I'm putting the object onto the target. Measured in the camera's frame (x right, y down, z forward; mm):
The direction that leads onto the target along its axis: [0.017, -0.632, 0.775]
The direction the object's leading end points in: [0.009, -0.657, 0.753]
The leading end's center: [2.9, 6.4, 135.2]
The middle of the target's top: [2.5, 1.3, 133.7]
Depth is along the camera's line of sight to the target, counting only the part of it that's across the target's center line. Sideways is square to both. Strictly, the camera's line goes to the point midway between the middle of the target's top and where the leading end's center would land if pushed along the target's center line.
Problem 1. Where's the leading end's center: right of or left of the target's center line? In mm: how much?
Right, 0.4 mm

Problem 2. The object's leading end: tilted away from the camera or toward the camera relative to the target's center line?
Toward

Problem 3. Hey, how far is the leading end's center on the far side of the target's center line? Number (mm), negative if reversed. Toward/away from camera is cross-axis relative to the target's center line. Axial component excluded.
+4.9

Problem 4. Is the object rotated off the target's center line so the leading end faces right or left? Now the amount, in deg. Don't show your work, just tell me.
Left, 0.4°
